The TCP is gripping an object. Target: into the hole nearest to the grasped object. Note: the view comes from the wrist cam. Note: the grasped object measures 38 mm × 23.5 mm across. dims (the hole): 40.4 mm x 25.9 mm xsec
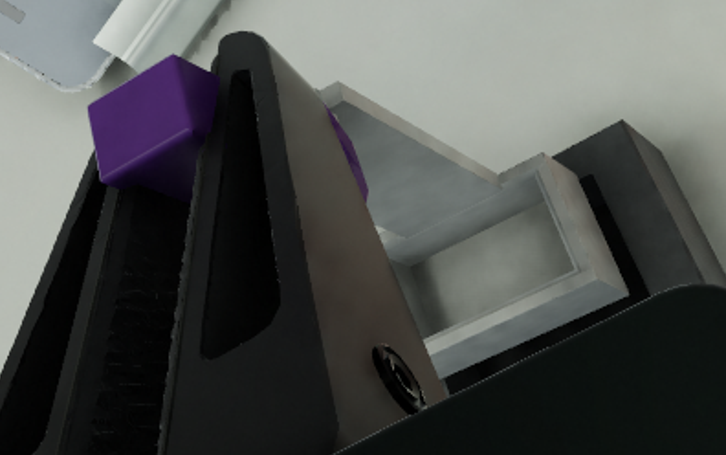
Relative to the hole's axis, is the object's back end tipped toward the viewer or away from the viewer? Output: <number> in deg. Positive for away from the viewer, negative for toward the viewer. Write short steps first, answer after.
If it were straight, the object would be seen about 25° from end-on
It's seen about 24° from end-on
Its back end leans 25 - 24 = 1° toward the viewer, so its leading end points away from the viewer
So: -1

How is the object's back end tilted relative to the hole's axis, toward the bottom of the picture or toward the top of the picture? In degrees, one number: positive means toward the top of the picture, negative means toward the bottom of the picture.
0

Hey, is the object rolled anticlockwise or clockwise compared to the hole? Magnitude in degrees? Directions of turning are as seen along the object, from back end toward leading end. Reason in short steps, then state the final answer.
Across its leading end, its midline runs from (484, 218) to (531, 339)
Matched to the hole, that would run from (483, 218) to (532, 338)
So it's rolled about 1° clockwise
So: clockwise, 1°

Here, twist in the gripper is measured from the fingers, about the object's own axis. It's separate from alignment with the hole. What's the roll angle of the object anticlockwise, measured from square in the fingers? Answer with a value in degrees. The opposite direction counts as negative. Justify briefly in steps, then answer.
Across its leading end, its midline runs from (484, 218) to (531, 339)
Square in the fingers, that would run from (481, 219) to (533, 338)
So it's rolled about 2° clockwise
So: -2

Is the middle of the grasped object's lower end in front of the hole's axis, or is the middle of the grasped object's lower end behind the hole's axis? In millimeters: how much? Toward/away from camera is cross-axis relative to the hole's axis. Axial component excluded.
behind, 1.9 mm

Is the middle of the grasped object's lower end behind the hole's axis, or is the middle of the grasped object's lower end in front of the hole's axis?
behind
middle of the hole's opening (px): (521, 285)
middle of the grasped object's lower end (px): (507, 276)
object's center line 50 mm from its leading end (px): (373, 219)
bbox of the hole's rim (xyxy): [404, 170, 655, 401]
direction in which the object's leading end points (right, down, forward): [0.55, 0.37, 0.75]
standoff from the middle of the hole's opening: 2.8 mm
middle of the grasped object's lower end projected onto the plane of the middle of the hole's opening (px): (513, 279)
